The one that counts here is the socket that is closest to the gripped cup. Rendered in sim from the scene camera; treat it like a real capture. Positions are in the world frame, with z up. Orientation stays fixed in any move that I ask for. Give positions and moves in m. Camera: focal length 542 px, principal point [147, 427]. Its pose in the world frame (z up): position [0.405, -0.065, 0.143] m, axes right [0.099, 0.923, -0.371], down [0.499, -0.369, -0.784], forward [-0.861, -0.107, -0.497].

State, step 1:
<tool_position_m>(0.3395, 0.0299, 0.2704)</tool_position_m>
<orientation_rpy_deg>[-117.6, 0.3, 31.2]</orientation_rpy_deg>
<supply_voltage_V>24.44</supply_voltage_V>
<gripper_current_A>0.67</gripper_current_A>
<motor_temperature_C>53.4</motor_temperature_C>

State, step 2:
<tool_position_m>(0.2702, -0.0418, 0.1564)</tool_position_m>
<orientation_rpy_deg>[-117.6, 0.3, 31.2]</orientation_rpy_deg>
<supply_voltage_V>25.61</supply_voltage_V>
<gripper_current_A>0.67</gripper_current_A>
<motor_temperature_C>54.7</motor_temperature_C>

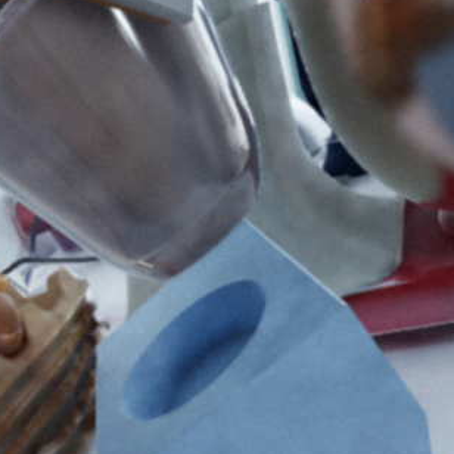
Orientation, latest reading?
[-117.6, 0.3, 31.2]
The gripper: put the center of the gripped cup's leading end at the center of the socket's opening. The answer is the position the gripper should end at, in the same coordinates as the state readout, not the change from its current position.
(0.2736, -0.0575, 0.1270)
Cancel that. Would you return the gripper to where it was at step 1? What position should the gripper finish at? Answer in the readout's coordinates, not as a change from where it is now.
(0.3395, 0.0299, 0.2704)
